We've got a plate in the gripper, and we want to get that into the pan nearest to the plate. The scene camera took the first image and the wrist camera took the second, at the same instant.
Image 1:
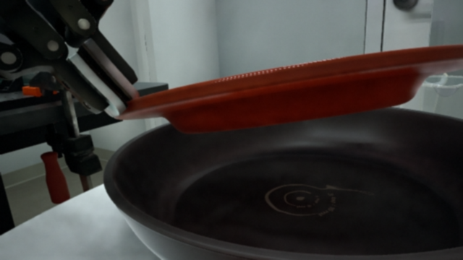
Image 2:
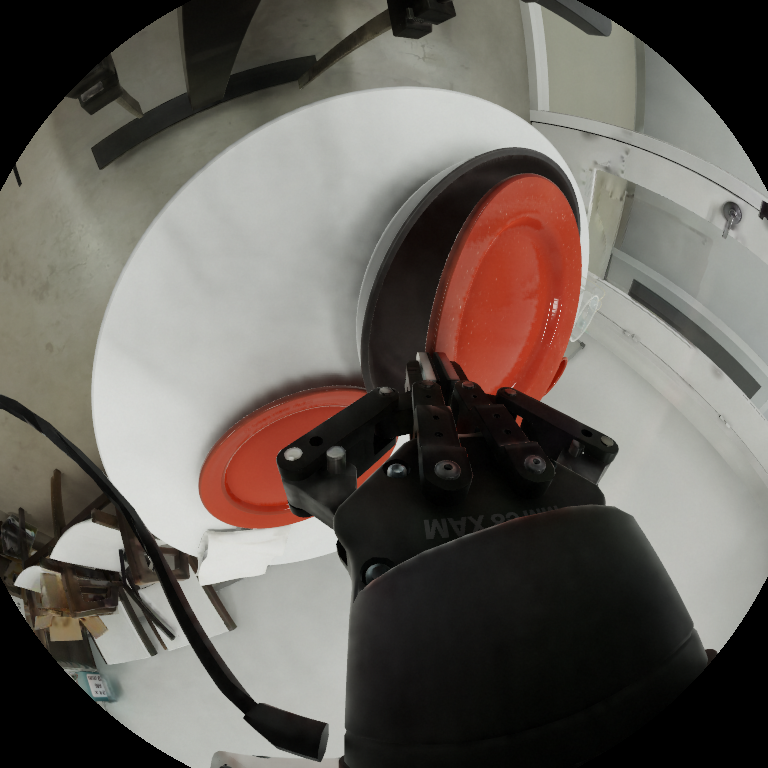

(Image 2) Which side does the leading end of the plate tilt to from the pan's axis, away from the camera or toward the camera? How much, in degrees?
2° away
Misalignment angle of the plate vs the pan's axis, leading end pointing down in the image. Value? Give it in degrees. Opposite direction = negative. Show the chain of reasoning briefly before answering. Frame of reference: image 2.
Leading end at (510, 319)
20 mm back along its center line: (528, 325)
If it were straight, that would be at (526, 330)
The difference has a component of 5.1 px up in the image
At about 1.1 px/mm, that's 5.1 / 1.1 = 4.6 mm
Its rear end leans asin(4.6 / 20) = 13° that way, so its leading end points down in the image
Answer: 13
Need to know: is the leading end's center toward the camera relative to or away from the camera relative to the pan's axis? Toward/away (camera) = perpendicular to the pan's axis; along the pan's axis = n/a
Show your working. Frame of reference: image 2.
Image 2: leading end at (510, 319), pan at (502, 310)
Image 1: leading end at (289, 118), pan at (304, 139)
Let g be the gap along the axis, d the offset away from image 2's camera, and s the offset downward in image 2
s ≈ 2.9 mm
In image 2 it looks 11.0 mm out along the axis: 0.88 g + 0.47 d = 11.0
In image 1 it looks -12.0 mm across the axis (right is positive): 0.9 d + 0.43 s = -12.0
Solving: g = 20.4 mm, d = -14.7 mm
Answer: Toward
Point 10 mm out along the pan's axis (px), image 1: (304, 128)
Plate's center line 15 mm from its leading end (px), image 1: (286, 99)
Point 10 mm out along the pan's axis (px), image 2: (509, 315)
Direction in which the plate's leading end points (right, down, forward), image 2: [-0.59, -0.41, 0.70]
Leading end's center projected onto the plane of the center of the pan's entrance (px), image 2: (494, 308)
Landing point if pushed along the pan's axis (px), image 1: (289, 143)
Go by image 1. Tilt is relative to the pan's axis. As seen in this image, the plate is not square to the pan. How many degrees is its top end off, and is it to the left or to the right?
7 degrees, to the left
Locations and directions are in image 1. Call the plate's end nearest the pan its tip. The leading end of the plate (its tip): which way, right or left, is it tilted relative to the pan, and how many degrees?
Right, 7°
